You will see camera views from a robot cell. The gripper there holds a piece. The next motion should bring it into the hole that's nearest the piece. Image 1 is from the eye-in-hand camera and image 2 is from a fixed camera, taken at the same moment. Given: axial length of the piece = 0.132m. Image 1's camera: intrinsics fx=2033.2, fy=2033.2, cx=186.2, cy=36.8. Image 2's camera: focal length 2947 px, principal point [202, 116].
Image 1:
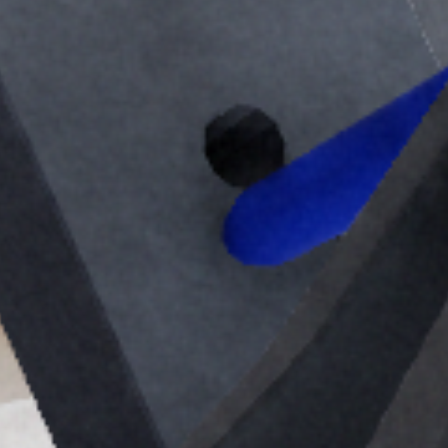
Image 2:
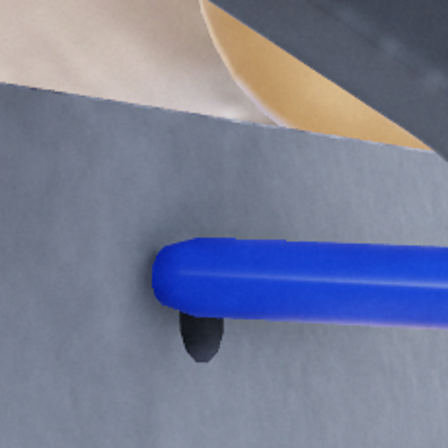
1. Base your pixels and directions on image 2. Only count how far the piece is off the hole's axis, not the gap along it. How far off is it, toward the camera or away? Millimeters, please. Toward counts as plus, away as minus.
+8.0 mm

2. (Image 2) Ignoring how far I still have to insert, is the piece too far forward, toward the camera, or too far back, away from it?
It's too far forward.

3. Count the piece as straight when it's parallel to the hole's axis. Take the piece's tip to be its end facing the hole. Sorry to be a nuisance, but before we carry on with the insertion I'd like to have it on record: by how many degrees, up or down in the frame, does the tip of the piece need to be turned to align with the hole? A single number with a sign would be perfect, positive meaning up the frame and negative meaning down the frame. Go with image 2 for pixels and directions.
-4.1°

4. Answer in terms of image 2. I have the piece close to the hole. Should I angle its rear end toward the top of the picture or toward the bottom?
Top
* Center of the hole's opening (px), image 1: [244, 146]
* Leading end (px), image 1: [249, 235]
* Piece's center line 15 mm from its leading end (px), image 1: [323, 193]
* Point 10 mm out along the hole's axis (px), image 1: [285, 117]
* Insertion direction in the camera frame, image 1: [-0.36, 0.32, 0.88]
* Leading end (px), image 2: [167, 275]
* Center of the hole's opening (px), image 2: [201, 319]
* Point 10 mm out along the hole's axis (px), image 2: [288, 317]
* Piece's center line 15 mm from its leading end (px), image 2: [300, 281]
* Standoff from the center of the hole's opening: 1.0 mm
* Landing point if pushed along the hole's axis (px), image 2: [159, 275]
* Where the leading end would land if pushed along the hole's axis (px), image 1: [245, 237]
